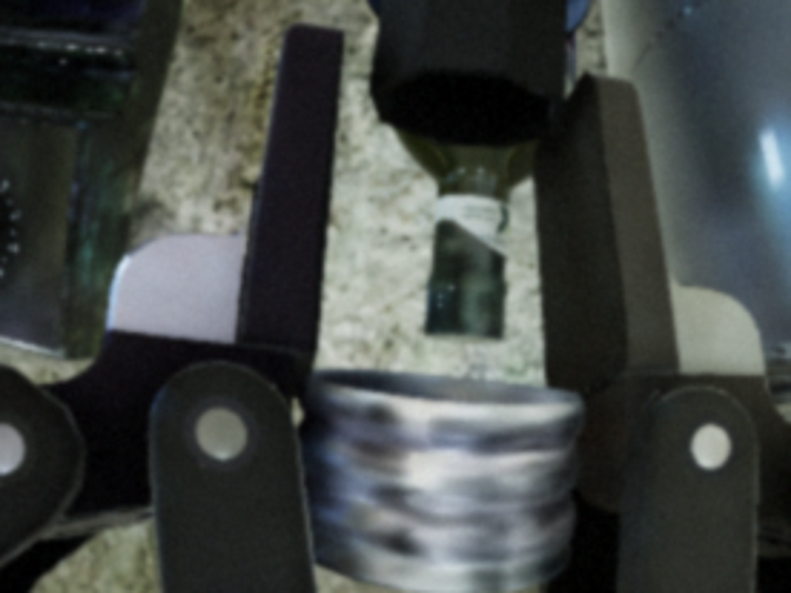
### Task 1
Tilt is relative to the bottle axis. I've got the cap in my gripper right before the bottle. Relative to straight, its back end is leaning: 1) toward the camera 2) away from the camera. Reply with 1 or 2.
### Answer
2
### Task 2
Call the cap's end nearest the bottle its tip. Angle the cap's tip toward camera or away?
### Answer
away
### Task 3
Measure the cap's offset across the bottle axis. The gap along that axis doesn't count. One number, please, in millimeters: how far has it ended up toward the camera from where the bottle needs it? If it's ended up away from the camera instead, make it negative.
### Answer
+1.9 mm
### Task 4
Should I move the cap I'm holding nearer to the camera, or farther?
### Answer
I should move it farther.
